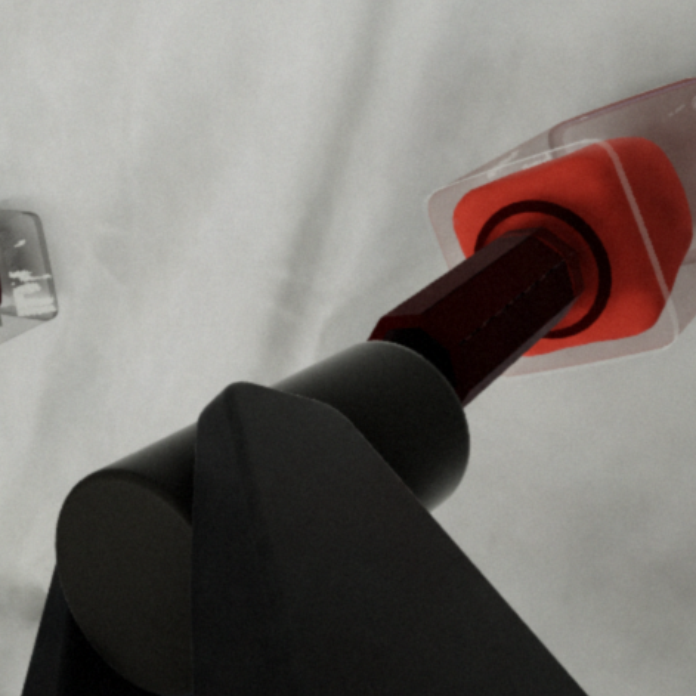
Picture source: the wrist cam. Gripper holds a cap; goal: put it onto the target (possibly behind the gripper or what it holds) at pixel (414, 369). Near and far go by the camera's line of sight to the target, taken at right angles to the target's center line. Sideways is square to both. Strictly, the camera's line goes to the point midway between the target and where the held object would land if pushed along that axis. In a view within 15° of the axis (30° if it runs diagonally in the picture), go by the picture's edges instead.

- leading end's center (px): (390, 426)
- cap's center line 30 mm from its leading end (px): (179, 559)
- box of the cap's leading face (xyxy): [315, 340, 471, 512]
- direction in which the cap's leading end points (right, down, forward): [0.58, -0.22, 0.78]
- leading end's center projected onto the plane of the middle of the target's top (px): (450, 376)
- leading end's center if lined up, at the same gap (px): (352, 418)
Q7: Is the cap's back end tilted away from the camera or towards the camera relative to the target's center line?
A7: towards
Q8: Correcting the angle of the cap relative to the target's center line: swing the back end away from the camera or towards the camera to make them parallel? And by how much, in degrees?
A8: away, 4.4 deg
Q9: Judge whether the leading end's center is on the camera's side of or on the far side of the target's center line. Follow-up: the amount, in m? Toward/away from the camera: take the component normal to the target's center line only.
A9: camera's side, 0.0030 m
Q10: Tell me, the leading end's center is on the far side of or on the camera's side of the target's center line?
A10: camera's side
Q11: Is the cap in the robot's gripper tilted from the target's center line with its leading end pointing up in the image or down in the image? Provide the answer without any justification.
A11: down
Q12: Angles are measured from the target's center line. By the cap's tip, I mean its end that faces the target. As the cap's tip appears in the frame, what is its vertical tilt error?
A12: Tip tilted down
